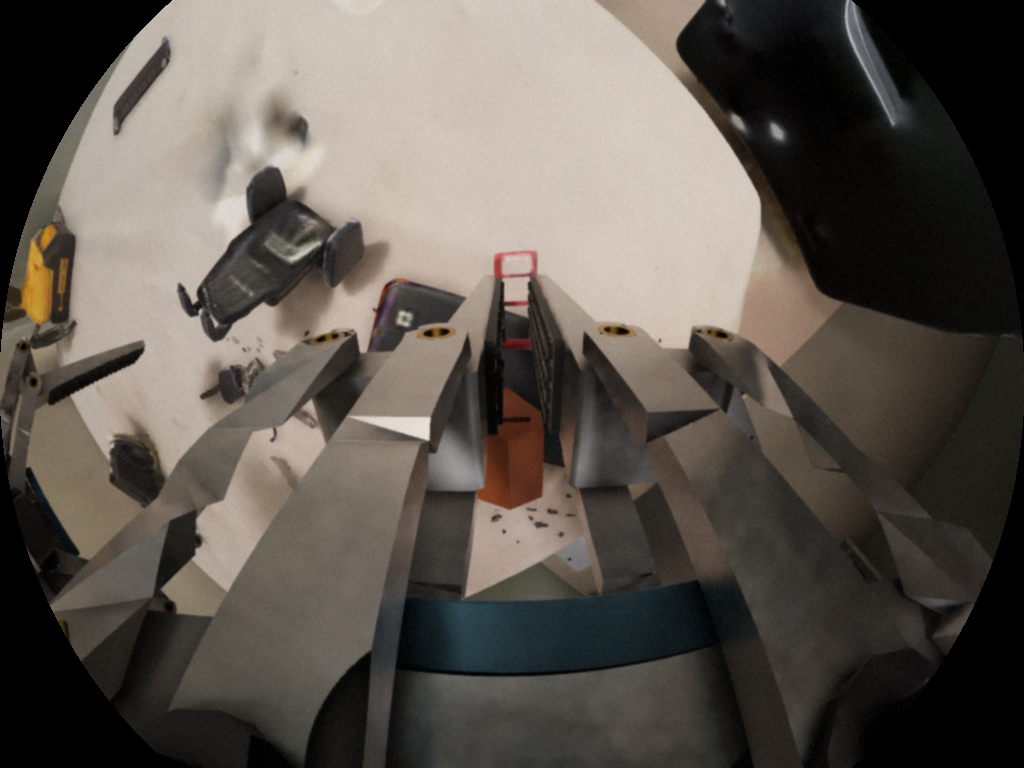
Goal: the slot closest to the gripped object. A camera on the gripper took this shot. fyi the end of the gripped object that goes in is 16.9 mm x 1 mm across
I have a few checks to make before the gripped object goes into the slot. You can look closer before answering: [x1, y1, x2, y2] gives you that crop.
[350, 250, 600, 500]
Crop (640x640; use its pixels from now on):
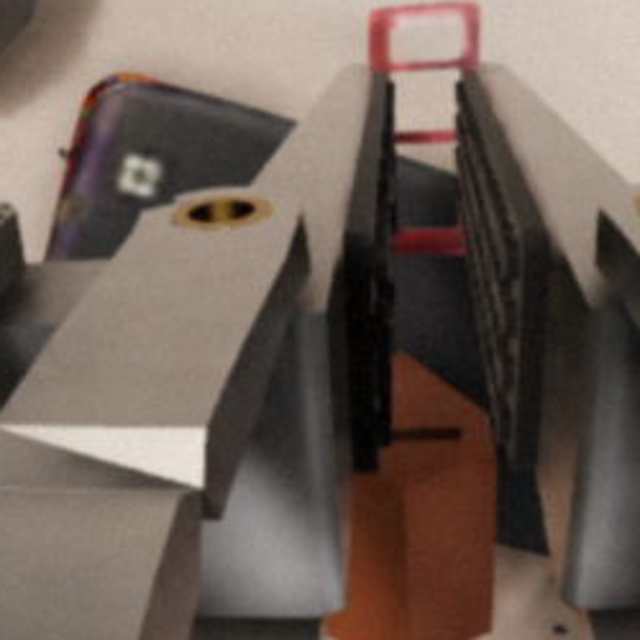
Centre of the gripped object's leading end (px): [423, 255]
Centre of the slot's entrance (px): [403, 435]
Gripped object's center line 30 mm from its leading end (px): [417, 65]
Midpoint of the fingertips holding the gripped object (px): [425, 139]
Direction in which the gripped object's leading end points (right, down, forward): [0.03, 0.88, 0.46]
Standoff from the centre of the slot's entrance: 34.0 mm
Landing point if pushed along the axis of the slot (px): [426, 449]
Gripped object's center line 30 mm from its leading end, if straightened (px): [420, 63]

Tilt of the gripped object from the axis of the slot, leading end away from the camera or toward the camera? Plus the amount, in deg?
Away, 8°

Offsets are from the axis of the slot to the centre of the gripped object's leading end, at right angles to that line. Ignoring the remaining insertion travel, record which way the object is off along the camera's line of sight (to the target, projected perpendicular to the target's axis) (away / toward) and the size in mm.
Toward, 5.9 mm

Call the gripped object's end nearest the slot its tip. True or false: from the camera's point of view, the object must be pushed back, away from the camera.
True

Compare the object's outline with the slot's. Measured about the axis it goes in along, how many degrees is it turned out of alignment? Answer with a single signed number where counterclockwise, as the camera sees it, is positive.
-5 degrees

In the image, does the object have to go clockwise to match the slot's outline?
No.
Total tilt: 8°
